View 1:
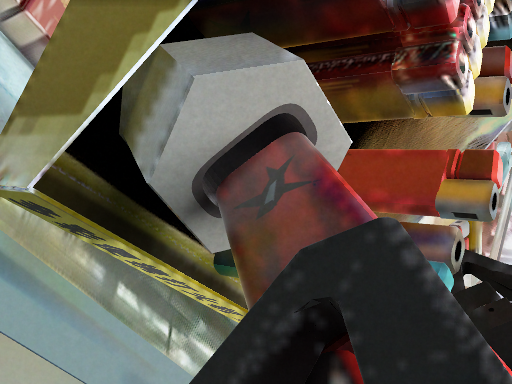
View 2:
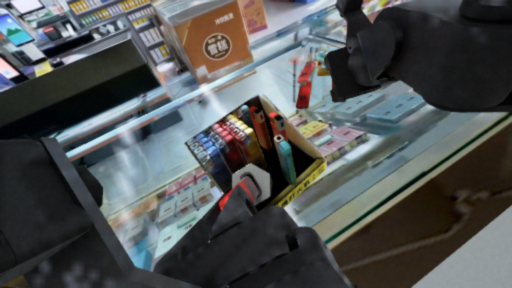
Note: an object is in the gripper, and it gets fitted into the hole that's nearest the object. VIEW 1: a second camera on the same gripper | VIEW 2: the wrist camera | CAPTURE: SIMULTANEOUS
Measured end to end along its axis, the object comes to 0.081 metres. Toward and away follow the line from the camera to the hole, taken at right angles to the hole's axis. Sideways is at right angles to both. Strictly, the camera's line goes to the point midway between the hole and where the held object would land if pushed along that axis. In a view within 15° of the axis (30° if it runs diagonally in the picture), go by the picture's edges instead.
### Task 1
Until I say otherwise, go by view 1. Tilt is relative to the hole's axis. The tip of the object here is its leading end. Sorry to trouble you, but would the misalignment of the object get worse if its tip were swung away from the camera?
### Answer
Yes

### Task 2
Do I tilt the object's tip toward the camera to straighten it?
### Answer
Yes.

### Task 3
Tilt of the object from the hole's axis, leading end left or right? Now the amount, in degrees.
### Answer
right, 6°

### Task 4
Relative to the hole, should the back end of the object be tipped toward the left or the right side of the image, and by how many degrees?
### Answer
Toward the right side, 6 degrees
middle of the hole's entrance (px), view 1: x=255, y=162
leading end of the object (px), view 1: x=264, y=172
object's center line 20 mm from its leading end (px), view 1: x=284, y=208
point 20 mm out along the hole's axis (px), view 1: x=291, y=199
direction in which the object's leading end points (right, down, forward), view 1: [-0.17, -0.37, 0.91]
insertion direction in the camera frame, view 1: [-0.35, -0.41, 0.84]
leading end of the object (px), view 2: x=250, y=185
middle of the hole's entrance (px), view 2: x=251, y=185
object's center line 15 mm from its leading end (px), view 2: x=248, y=189
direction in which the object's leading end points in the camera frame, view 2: [0.14, -0.04, 0.99]
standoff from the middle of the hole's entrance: 5.7 mm
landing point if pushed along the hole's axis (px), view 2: x=251, y=185
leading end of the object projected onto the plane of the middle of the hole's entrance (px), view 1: x=255, y=162

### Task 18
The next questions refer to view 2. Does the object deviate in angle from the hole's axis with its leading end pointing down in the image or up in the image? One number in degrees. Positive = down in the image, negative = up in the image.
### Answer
-10

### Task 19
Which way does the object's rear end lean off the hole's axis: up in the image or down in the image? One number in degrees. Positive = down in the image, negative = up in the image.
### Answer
10
